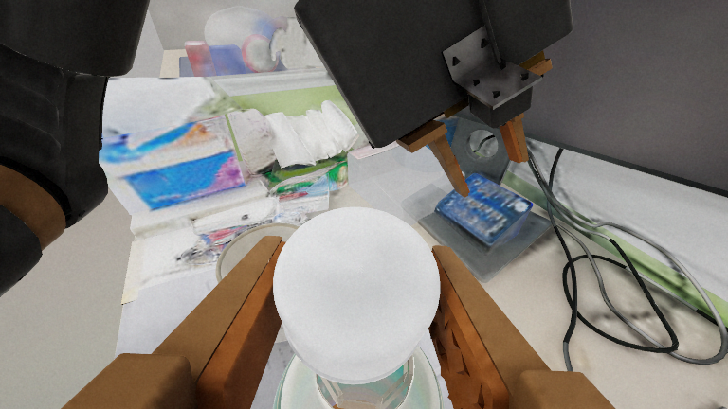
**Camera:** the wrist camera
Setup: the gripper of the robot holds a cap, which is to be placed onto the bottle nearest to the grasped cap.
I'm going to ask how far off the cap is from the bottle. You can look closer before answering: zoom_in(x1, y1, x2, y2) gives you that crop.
zoom_in(160, 119, 450, 409)
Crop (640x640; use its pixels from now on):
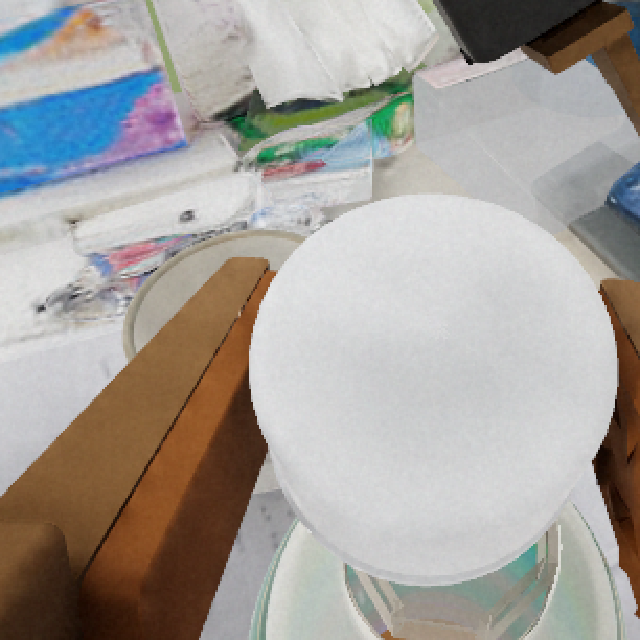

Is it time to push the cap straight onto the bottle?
No. Tilt the cap's upper end 9° away from the camera, pivoting on its lower end. Move the cap 0.33 cm right and 0.24 cm toward the camera. Then guide it straight on.
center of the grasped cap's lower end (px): (429, 403)
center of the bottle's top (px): (453, 499)
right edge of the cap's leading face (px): (582, 417)
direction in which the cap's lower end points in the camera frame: [-0.07, 0.65, 0.75]
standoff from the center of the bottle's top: 1.56 cm
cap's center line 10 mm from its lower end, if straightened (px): (431, 342)
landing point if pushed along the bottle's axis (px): (426, 476)
